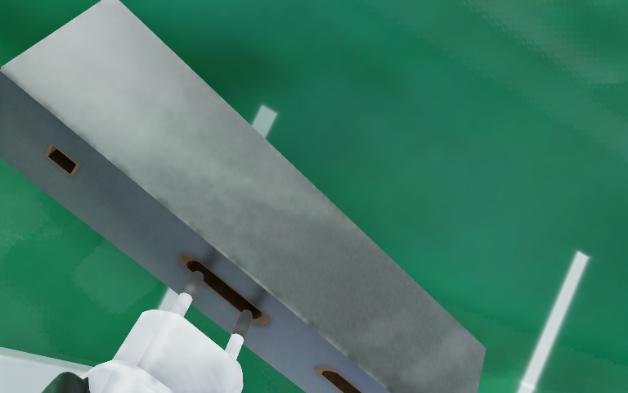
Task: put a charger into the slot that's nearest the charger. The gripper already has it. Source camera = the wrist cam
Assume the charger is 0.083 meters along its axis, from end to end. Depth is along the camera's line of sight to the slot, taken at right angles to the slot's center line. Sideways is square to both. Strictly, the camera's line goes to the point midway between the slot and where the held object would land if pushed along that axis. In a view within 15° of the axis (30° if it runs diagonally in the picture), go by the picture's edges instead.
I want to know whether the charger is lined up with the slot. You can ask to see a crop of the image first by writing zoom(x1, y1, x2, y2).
zoom(110, 203, 300, 393)
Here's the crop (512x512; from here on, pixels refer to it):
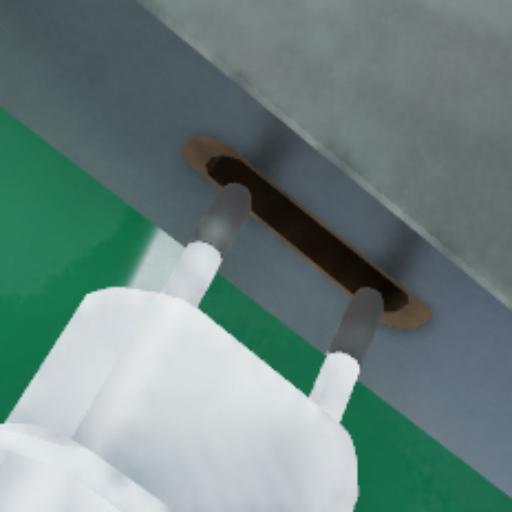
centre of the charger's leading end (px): [306, 242]
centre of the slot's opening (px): [309, 236]
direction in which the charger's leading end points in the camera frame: [0.20, -0.57, 0.80]
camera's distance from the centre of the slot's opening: 14.3 cm
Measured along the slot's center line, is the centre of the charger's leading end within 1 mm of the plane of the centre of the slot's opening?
yes
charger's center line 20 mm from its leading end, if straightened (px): [202, 410]
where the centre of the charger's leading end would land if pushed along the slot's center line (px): [309, 237]
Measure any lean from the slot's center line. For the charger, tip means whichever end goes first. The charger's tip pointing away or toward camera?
away
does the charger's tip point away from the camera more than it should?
yes
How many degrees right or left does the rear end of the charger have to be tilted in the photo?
5° left.
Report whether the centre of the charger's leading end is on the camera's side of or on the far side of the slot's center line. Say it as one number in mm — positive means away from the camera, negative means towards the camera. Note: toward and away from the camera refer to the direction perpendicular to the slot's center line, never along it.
+0.3
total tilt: 17 deg
